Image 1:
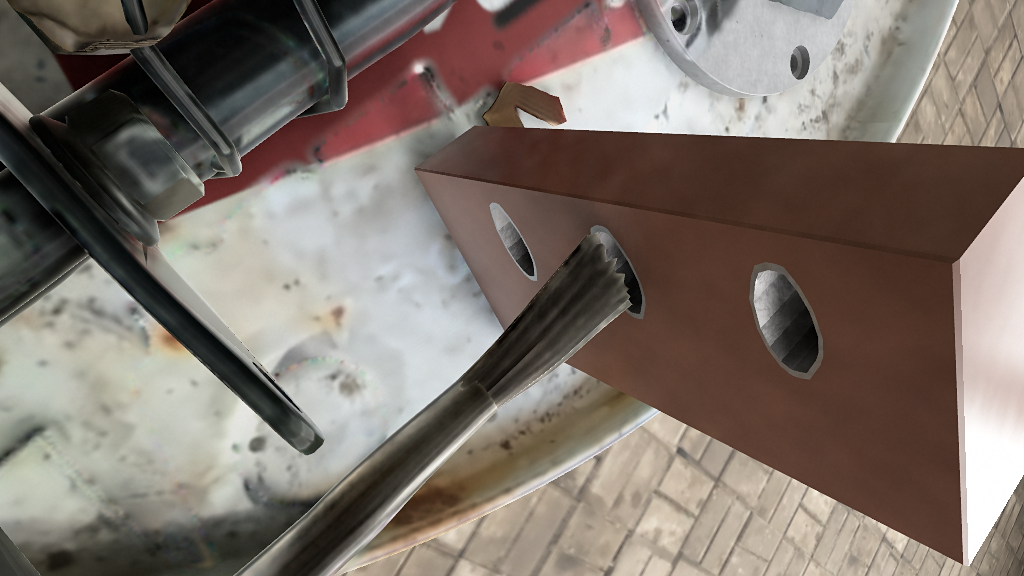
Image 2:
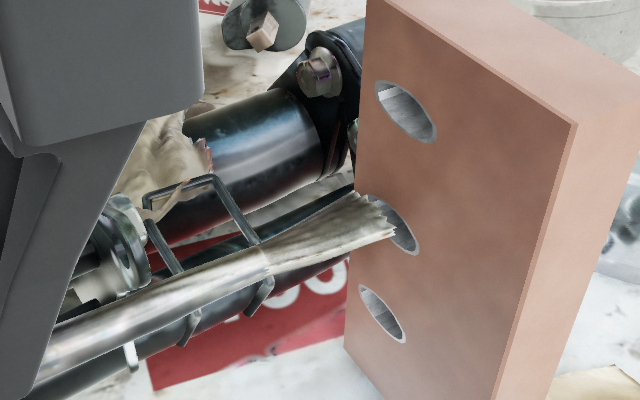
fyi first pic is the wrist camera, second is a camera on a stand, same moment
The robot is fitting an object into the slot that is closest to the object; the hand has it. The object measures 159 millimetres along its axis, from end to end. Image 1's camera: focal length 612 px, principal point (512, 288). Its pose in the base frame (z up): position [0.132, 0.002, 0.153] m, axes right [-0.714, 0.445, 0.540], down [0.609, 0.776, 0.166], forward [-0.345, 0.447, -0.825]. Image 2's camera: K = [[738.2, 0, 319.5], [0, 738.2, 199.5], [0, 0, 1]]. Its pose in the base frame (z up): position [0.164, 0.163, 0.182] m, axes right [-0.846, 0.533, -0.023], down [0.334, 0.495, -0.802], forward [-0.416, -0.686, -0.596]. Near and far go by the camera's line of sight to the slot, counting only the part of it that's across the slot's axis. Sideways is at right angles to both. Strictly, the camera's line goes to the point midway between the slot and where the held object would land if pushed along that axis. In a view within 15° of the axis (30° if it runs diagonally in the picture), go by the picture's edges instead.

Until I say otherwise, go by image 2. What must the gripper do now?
Shift the object 4 mm down in the image and 1 mm towards the camera. Then slide it straight in.
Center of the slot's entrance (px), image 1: (619, 274)
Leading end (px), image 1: (613, 267)
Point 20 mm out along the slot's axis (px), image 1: (539, 348)
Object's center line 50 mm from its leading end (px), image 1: (375, 477)
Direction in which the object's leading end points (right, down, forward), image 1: [0.72, -0.60, 0.34]
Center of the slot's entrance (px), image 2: (391, 223)
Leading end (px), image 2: (376, 211)
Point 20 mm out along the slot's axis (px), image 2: (318, 254)
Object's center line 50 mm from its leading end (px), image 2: (177, 294)
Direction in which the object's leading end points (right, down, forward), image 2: [0.85, -0.33, 0.41]
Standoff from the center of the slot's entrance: 2 mm
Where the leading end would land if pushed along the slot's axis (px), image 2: (383, 208)
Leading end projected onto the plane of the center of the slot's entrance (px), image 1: (620, 260)
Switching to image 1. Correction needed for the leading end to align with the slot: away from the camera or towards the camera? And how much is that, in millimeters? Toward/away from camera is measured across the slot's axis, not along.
Away, 4 mm
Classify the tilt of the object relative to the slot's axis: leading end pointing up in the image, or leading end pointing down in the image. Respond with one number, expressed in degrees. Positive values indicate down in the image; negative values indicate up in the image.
1
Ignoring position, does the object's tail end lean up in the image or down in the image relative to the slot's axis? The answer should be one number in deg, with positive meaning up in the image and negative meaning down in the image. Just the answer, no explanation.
1
